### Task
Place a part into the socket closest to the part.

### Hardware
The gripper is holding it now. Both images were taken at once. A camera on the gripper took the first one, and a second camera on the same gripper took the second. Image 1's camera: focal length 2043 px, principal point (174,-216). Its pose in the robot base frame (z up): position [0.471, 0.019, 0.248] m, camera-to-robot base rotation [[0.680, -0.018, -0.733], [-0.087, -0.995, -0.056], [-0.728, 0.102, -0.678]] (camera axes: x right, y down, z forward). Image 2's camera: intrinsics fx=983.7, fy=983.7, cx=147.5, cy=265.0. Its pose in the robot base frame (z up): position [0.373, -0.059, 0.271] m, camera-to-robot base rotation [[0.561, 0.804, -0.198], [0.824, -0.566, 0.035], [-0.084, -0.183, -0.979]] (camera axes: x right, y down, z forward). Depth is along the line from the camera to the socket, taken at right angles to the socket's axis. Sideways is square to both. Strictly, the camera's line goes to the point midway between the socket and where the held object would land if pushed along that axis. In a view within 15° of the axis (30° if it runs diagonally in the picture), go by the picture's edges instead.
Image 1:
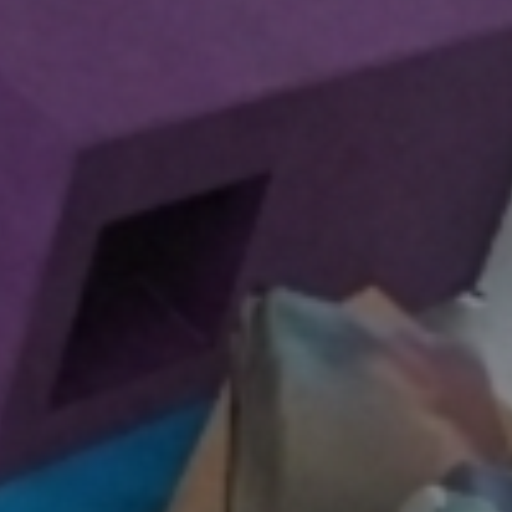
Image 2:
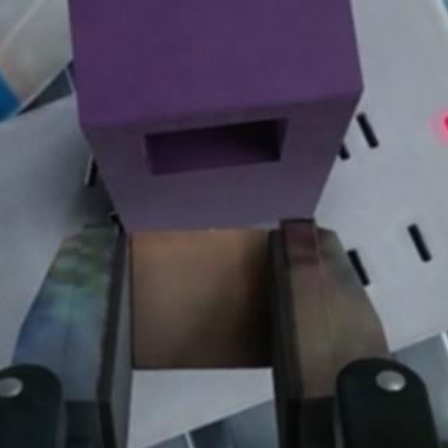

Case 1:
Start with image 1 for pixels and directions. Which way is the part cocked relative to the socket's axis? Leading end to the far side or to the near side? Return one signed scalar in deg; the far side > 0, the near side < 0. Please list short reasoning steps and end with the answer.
If it were straight, the part would be seen about 64° from end-on
It's seen about 72° from end-on
Its rear end leans 72 - 64 = 8° to the far side, so its leading end points to the near side
Final answer: -8

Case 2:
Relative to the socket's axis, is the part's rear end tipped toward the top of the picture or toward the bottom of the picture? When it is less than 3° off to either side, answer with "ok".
ok

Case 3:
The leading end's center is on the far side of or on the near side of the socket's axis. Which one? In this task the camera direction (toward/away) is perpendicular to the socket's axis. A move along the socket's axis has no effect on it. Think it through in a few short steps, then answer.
Image 1: leading end at (268,399), socket at (161,290)
Image 2: leading end at (199,237), socket at (213,148)
Let g be the gap along the axis, d the offset away from image 1's camera, and s the offset downward in image 1
s ≈ 0.4 mm
In image 1 it looks 13.2 mm out along the axis: 0.87 g + 0.49 d = 13.2
In image 2 it looks -3.7 mm across the axis (right is positive): -0.7 d - 0.71 s = -3.7
Solving: g = 12.4 mm, d = 4.9 mm
Final answer: Far side

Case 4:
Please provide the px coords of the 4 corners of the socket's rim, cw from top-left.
(102,224), (274,169), (213,348), (44,414)

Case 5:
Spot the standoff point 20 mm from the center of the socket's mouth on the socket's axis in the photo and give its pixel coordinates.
(313,436)

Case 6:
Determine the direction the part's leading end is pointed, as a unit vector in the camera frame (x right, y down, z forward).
[-0.68, -0.53, 0.51]

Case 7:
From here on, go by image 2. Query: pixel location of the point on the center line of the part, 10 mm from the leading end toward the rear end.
(200,304)

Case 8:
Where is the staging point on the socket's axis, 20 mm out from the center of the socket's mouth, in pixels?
(229,280)

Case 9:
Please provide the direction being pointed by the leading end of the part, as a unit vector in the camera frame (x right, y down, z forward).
[-0.01, -1.00, 0.09]

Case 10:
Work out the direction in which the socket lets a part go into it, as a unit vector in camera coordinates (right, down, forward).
[-0.10, -0.98, 0.19]

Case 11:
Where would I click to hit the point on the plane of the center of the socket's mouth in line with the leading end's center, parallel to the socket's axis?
(190,158)

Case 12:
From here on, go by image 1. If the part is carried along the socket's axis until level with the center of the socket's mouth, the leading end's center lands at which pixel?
(177,311)

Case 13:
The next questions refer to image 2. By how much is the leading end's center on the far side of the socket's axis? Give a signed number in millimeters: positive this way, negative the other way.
3.3

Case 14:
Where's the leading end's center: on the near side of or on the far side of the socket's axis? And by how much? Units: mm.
Far side, 3.3 mm
